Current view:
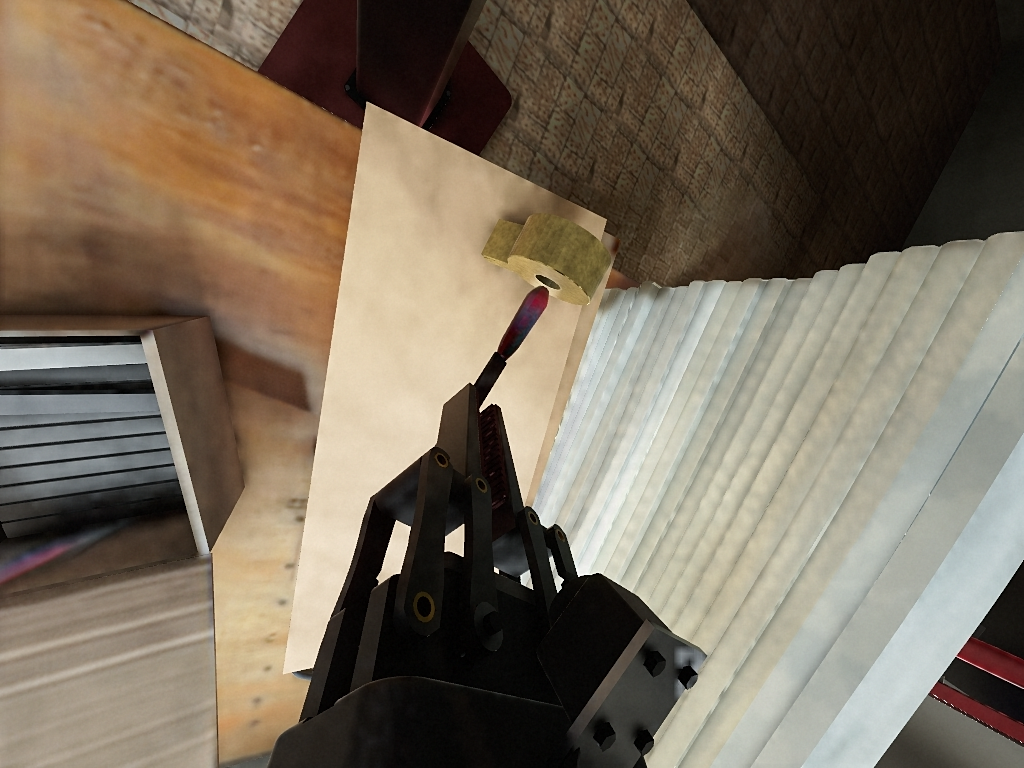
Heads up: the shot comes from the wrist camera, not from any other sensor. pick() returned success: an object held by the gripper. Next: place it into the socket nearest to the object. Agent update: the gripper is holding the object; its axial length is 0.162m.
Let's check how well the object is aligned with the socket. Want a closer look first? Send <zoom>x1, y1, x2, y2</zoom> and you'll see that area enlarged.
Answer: <zoom>460, 260, 590, 390</zoom>
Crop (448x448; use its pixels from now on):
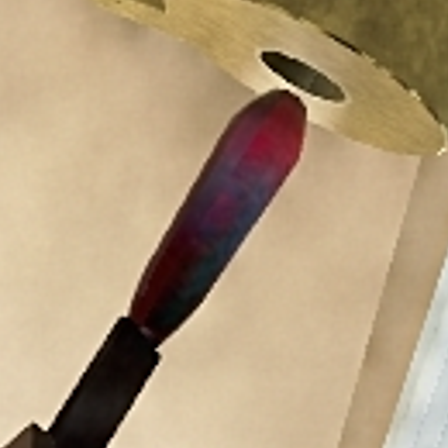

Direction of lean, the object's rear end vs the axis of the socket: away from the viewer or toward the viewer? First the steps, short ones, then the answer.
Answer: If it were straight, the object would be seen about 77° from end-on
It's seen about 54° from end-on
Its rear end leans 77 - 54 = 23° toward the viewer, so its leading end points away from the viewer
Answer: toward

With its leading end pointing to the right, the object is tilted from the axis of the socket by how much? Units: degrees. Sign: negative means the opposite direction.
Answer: 3
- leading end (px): [285, 105]
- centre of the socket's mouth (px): [302, 77]
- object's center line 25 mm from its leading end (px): [230, 195]
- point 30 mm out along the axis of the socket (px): [234, 206]
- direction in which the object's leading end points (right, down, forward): [0.48, -0.81, 0.34]
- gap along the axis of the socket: 6.8 mm
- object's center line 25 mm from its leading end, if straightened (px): [229, 213]
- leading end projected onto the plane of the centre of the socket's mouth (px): [301, 76]
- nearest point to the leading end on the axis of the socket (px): [287, 106]
